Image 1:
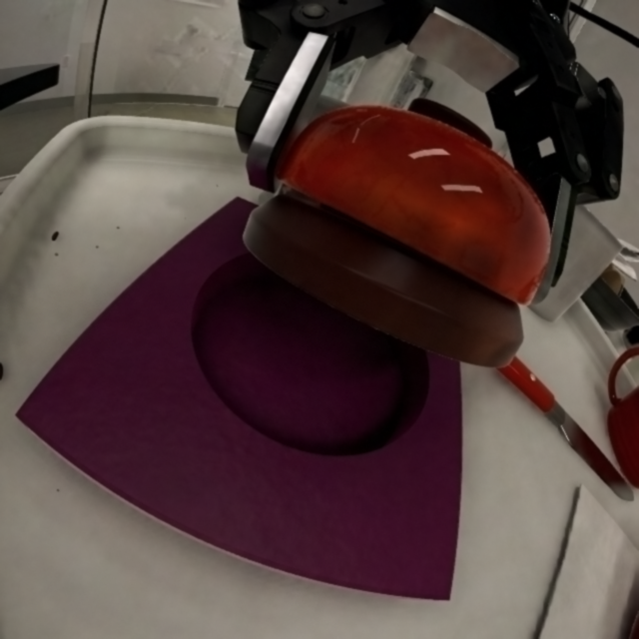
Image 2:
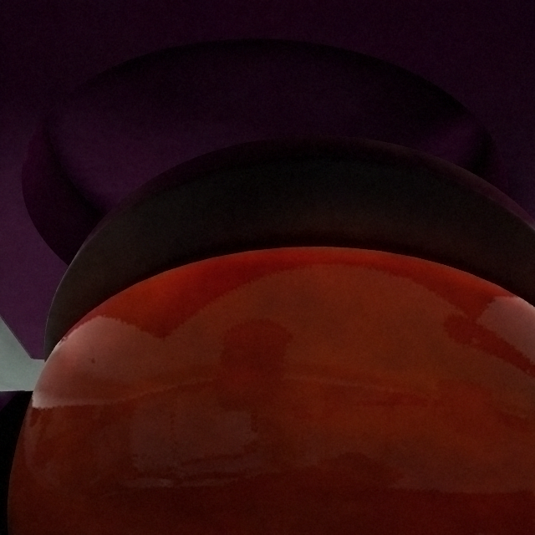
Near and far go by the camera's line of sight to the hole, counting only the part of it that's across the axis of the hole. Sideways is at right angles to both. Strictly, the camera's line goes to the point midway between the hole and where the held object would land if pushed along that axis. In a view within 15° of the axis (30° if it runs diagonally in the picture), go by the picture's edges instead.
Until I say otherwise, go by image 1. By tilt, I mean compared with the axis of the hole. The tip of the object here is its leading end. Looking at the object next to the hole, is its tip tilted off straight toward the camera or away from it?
Its tip is tilted off toward the camera.
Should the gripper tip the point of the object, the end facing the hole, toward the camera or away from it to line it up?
Away from it
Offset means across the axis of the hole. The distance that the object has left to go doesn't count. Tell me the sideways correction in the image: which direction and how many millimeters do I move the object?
Left, 7.3 mm
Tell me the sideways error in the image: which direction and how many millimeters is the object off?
Right, 7.3 mm
